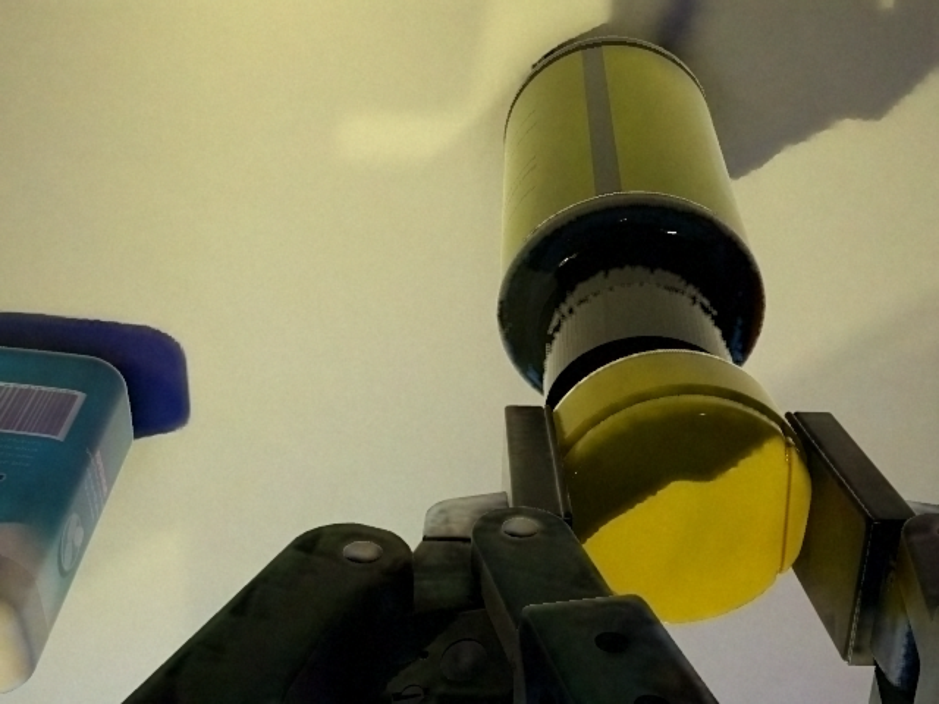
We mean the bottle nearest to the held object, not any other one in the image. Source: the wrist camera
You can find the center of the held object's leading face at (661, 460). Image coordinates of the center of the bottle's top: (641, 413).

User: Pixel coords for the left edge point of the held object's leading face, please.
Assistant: (538, 481)

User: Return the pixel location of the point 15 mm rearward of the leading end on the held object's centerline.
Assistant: (679, 515)

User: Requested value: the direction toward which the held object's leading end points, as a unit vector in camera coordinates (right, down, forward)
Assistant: [-0.02, -0.45, 0.89]

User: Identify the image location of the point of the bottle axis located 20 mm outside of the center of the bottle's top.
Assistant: (652, 500)

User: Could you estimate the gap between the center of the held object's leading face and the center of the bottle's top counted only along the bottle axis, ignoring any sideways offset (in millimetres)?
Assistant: 9.9 mm

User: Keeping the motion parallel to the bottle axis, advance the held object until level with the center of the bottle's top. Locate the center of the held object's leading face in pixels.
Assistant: (655, 419)

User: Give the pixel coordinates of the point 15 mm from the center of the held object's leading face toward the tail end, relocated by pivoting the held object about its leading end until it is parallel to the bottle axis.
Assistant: (670, 530)

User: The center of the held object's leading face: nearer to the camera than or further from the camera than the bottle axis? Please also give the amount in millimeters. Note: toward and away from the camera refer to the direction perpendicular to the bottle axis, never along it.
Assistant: further, 1.6 mm

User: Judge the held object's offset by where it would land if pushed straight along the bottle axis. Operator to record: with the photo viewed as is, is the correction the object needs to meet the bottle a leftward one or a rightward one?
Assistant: Leftward

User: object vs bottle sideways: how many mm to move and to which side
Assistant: 2.1 mm, left

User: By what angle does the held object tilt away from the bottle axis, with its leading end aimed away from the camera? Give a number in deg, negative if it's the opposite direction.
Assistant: 9.9

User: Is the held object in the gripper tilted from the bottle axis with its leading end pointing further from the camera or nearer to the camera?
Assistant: further
